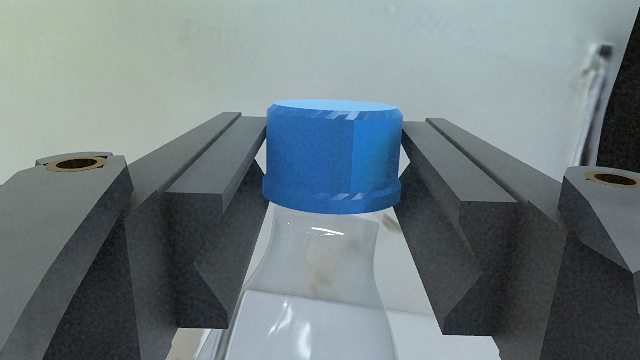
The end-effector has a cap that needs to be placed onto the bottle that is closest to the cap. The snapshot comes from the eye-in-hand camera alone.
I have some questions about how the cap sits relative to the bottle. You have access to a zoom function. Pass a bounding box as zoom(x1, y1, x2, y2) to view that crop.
zoom(230, 70, 430, 270)
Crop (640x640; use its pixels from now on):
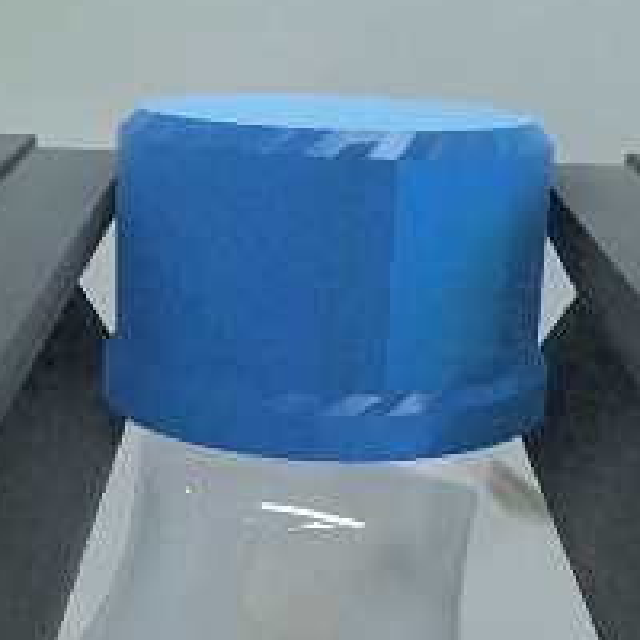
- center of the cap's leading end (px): [323, 391]
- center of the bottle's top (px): [310, 461]
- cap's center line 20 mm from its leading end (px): [334, 122]
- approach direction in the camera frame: [-0.15, 0.96, 0.25]
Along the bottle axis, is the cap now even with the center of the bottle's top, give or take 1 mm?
no
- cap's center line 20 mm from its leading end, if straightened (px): [365, 124]
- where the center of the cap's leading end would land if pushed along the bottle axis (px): [312, 460]
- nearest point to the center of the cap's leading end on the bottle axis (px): [321, 392]
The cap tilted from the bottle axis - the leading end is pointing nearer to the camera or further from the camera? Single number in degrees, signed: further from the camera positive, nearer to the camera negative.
1
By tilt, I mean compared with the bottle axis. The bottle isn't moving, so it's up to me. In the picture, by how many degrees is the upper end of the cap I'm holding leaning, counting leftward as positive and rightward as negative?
6°
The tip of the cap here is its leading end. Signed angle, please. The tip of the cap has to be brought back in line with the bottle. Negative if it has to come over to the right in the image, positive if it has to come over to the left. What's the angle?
6°
